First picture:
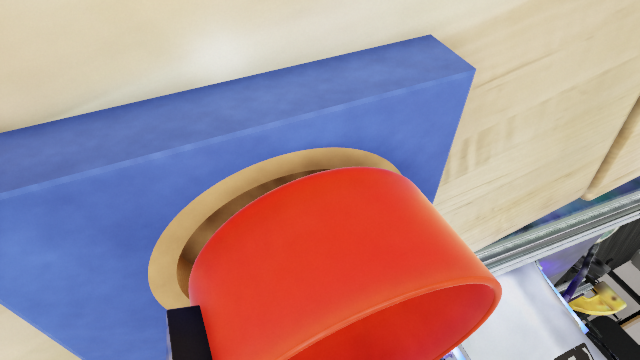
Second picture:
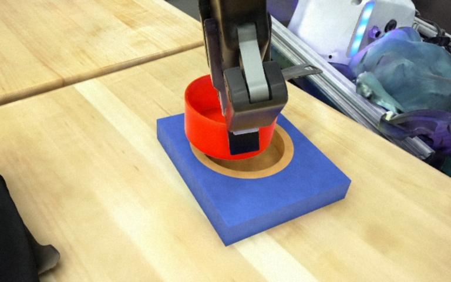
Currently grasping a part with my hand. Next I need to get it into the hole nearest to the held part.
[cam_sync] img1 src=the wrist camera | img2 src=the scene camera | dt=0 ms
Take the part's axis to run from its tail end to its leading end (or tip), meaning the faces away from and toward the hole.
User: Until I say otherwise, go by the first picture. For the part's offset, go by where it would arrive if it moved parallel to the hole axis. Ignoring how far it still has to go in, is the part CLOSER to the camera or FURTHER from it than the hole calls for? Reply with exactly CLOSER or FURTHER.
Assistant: CLOSER
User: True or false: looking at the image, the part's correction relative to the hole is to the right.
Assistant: False
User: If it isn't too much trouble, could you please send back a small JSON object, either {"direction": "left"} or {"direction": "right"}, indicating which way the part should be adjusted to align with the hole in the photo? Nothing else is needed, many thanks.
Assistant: {"direction": "left"}
